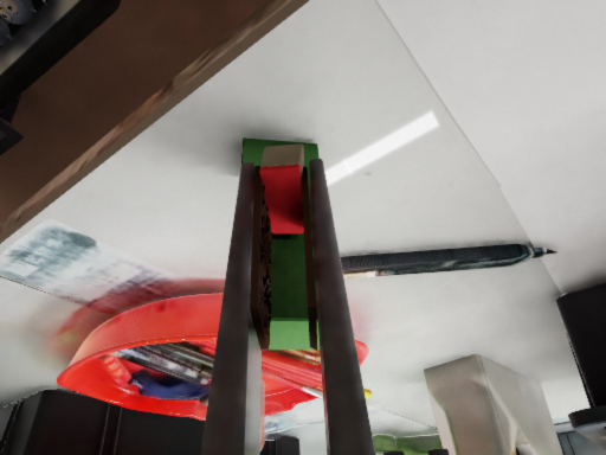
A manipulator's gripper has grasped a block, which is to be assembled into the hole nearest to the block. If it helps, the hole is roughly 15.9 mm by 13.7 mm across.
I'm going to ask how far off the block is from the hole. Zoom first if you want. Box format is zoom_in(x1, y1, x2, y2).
zoom_in(190, 160, 400, 370)
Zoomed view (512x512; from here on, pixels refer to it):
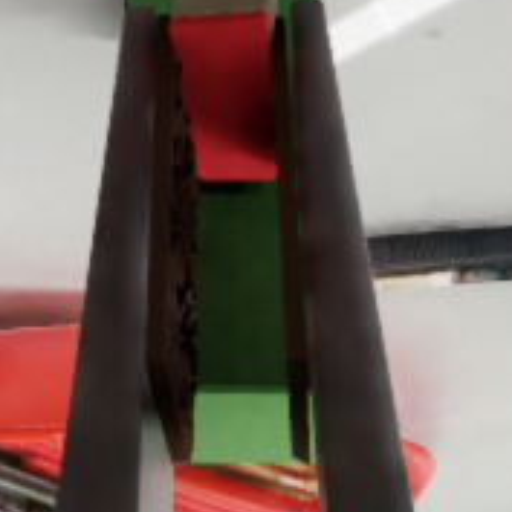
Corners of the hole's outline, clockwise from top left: (158, 119), (258, 125), (261, 195), (156, 191)
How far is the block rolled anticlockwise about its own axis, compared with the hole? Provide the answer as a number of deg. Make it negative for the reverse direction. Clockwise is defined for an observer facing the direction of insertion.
-9
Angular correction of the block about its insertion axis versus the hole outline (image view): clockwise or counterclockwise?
counterclockwise
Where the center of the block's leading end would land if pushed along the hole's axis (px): (231, 198)
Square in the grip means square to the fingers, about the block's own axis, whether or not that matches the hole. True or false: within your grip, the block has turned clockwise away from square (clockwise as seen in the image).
True
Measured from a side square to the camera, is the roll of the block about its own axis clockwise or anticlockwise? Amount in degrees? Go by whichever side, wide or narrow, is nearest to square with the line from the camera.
13 degrees clockwise
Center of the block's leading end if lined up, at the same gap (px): (216, 112)
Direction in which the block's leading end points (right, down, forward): [0.05, 0.57, 0.82]
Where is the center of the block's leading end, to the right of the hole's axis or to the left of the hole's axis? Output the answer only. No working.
Right
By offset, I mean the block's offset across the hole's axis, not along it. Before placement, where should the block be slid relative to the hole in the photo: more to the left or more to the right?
It should be slid more to the left.
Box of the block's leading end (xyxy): [198, 127, 282, 184]
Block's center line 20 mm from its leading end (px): (228, 65)
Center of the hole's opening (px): (209, 156)
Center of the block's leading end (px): (240, 155)
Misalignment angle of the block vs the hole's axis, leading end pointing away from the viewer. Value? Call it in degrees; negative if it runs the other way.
3
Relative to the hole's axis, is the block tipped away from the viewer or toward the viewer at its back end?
Toward
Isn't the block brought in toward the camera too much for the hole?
Yes
